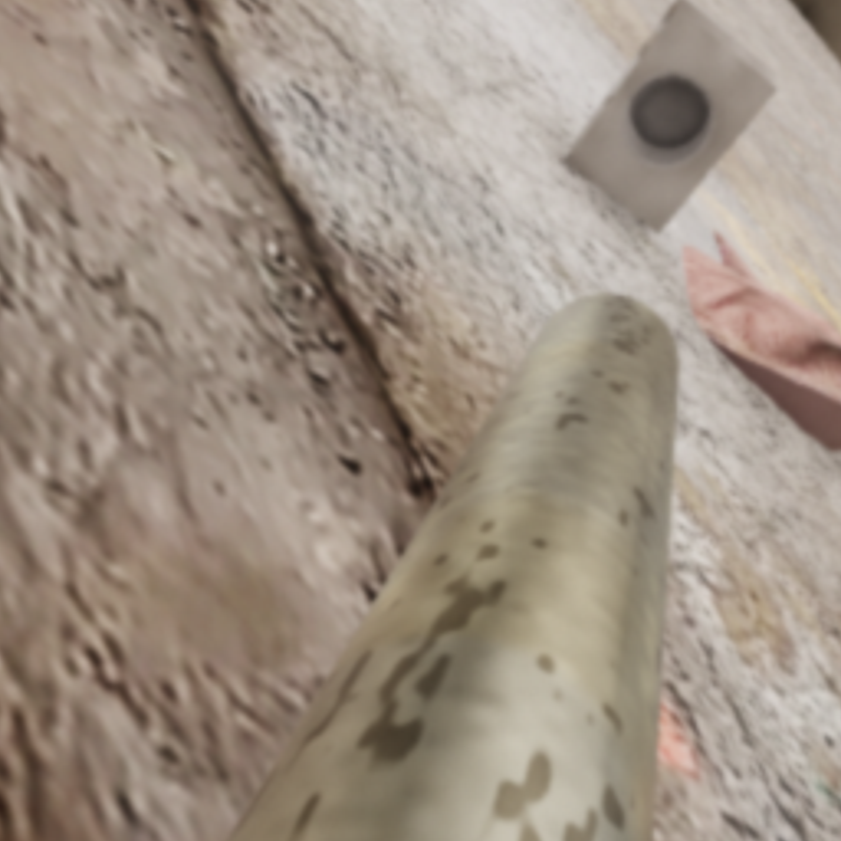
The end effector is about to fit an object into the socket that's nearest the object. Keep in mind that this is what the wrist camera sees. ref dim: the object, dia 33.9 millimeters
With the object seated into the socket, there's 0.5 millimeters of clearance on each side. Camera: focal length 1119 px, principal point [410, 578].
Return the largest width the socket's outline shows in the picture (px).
90
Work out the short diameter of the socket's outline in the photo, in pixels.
82
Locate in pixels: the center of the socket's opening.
[667, 120]
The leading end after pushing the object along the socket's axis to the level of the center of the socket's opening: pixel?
[655, 131]
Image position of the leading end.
[603, 368]
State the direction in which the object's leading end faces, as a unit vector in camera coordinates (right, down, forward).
[0.23, -0.40, 0.89]
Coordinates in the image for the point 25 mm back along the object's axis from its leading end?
[594, 395]
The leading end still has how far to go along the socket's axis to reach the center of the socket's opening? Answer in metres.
Hard to tell when looking along the axis: probably 0.2290 to 0.2820 m. A look from the side would help.
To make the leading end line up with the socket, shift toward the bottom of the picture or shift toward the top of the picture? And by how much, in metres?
0.0045 m up
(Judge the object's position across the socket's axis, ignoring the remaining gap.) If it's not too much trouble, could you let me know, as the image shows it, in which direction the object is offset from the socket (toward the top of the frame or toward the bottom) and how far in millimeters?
Toward the bottom of the frame, 4.5 mm
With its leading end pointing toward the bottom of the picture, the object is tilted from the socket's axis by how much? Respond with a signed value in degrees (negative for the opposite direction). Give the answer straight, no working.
9
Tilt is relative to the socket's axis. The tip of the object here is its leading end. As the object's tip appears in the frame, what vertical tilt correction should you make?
Tip tilted up
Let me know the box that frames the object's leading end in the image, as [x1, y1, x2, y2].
[529, 293, 679, 439]
